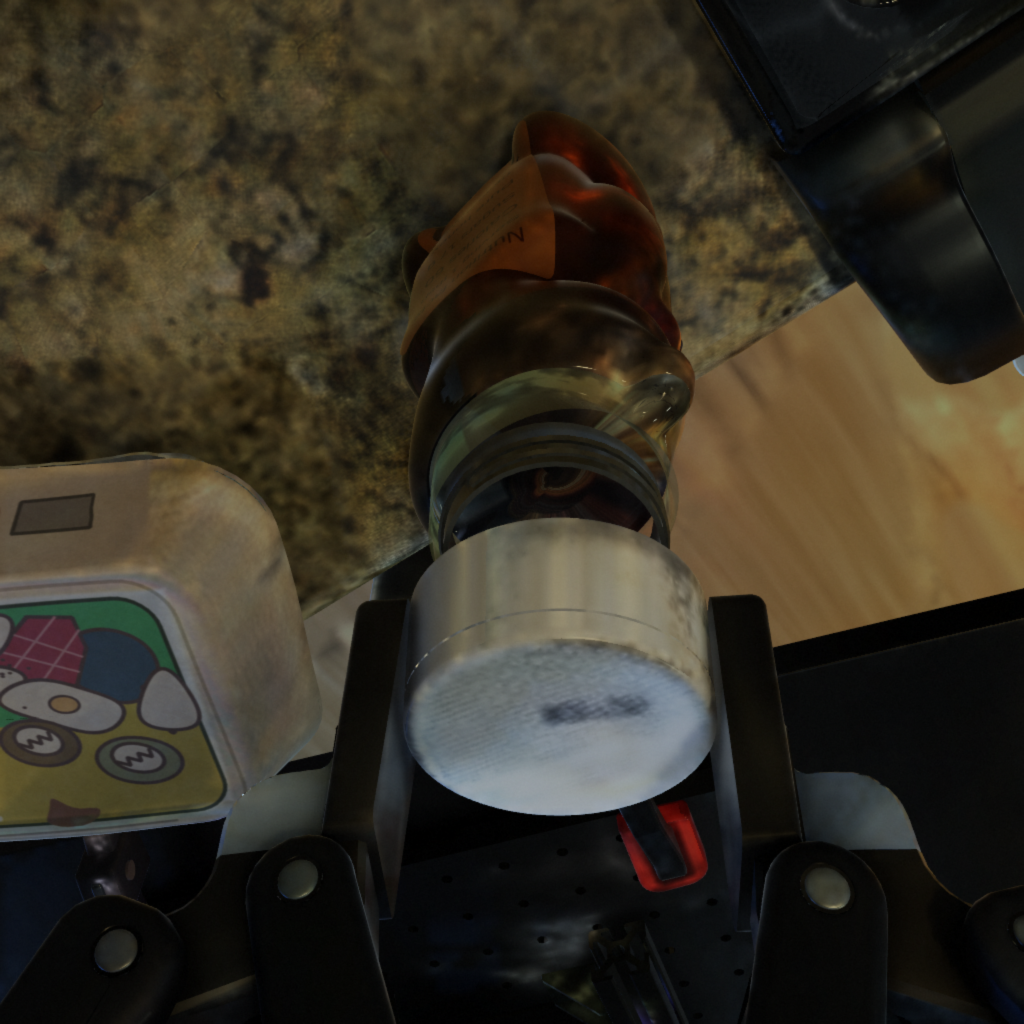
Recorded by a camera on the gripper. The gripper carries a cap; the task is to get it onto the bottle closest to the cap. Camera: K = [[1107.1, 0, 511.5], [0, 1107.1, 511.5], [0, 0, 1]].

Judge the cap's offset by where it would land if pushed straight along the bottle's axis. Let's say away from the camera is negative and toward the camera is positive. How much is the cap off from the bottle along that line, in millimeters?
-1.6 mm

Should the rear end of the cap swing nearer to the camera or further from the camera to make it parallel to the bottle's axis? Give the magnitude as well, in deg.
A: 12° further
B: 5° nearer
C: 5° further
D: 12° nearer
D

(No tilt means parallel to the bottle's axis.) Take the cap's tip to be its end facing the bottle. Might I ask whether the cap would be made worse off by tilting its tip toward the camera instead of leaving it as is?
Yes

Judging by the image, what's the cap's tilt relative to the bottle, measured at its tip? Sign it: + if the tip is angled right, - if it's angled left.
2°

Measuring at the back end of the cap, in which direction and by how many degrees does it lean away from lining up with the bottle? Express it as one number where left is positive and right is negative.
+2°

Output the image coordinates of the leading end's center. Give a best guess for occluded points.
(557, 620)

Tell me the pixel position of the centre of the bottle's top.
(554, 559)

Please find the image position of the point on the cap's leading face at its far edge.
(563, 707)

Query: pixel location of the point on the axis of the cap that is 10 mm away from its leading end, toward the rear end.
(558, 679)

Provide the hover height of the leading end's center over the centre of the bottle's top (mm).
12.7

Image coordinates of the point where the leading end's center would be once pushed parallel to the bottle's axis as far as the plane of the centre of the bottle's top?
(554, 568)
